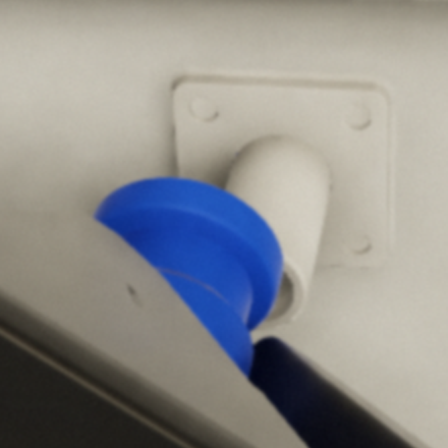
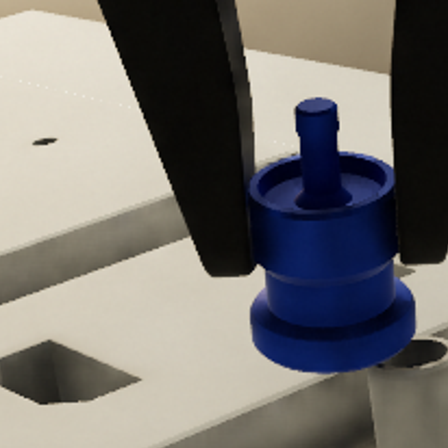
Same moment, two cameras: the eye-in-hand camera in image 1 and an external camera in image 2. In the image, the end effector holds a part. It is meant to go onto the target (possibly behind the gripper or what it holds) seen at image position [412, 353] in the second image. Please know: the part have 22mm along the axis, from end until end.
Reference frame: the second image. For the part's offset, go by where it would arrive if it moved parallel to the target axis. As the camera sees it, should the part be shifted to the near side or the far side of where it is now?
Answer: the near side
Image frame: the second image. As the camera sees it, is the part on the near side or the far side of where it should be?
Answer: the far side
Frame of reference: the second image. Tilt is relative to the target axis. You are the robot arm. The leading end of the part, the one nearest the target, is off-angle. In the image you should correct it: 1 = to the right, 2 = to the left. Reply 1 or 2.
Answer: 1
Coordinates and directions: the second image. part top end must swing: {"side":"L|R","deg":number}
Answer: {"side":"L","deg":3}
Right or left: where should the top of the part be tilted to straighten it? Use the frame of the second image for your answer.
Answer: left
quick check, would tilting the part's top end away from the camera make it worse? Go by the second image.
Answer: no
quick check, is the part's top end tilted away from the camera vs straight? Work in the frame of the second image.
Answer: no
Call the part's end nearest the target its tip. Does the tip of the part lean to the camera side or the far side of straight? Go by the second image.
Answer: It leans to the far side, by 8°.
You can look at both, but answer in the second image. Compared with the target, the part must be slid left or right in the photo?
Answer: Right
